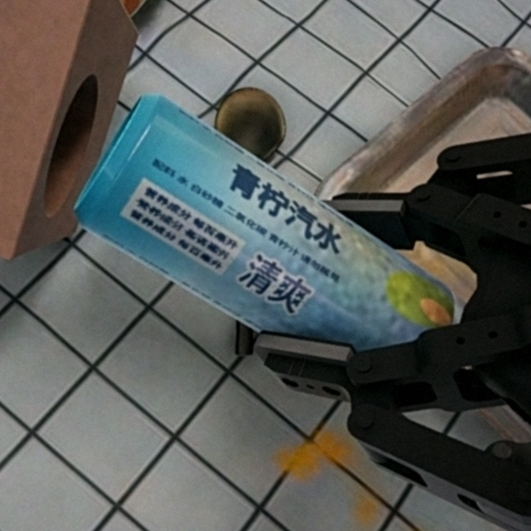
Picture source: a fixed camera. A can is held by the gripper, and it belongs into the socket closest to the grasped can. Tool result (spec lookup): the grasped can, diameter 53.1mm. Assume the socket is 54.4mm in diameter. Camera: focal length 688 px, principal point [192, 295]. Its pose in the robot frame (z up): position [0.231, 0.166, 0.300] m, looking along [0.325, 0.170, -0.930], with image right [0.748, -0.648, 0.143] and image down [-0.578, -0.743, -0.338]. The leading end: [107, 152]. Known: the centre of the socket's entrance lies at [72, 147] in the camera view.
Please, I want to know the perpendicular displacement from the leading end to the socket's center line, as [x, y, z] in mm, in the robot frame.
[6.1, 3.7, -17.3]

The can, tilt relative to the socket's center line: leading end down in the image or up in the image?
up

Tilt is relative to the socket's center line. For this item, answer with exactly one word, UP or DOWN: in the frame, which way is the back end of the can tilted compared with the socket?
DOWN

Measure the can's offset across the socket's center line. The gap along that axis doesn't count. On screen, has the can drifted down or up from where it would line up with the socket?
Up

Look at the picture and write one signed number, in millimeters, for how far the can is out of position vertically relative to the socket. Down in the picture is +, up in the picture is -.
-2 mm

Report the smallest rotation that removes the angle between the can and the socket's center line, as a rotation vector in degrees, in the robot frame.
[-14, -8, 5]

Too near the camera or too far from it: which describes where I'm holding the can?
Too near the camera.

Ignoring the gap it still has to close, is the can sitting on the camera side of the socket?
Yes

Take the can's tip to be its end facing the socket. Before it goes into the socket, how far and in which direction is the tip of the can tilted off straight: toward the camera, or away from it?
11° toward the camera
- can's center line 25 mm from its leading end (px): [168, 191]
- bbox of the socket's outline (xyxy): [44, 74, 97, 217]
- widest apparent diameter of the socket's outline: 149 px
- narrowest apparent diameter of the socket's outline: 31 px
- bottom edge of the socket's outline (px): [50, 217]
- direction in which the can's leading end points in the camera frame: [-0.83, -0.49, -0.25]
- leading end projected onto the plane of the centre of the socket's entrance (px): [63, 137]
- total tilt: 17°
